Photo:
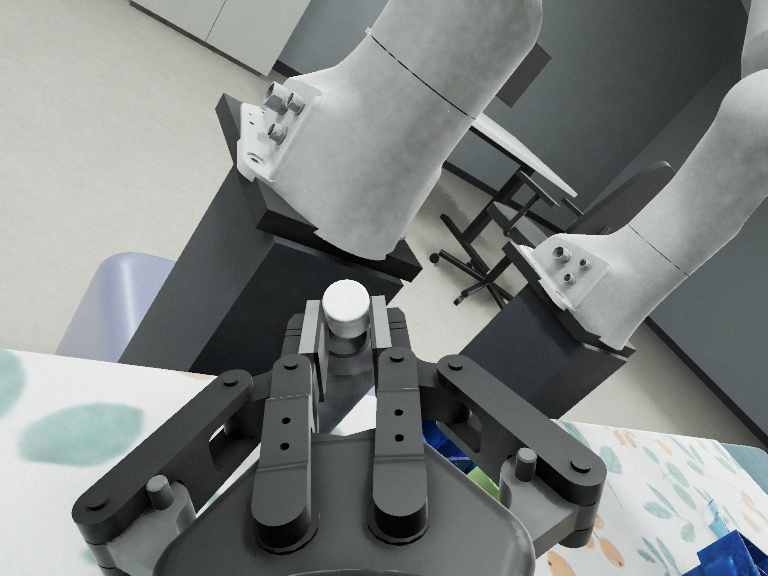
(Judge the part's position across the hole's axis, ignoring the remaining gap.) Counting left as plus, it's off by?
-1.7 mm

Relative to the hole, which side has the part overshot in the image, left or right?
Right

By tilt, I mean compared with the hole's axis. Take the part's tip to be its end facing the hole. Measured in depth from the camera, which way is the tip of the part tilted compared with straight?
Away from the camera

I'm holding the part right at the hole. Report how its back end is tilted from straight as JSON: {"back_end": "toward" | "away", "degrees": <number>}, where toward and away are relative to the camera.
{"back_end": "toward", "degrees": 11.0}

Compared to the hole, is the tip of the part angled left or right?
Right.

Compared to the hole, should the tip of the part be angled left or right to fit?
Left.
